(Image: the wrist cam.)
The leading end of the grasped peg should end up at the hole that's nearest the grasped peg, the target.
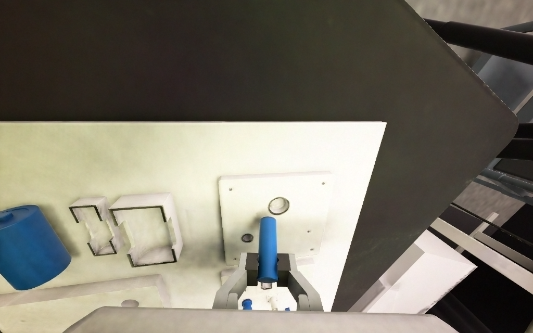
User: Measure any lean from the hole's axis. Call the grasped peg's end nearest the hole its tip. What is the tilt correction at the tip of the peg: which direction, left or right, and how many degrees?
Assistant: Left, 15°
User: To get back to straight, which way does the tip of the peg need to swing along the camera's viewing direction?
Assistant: Away from the camera
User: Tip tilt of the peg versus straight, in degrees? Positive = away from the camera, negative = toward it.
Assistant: -17°
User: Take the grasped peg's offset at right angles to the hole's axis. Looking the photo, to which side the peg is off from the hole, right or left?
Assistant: Left
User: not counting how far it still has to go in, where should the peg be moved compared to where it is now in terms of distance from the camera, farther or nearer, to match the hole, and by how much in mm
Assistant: nearer, 3.3 mm
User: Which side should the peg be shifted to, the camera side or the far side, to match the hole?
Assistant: The camera side, 3.3 mm.
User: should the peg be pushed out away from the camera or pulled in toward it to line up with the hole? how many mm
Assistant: pulled in toward the camera, 3.3 mm
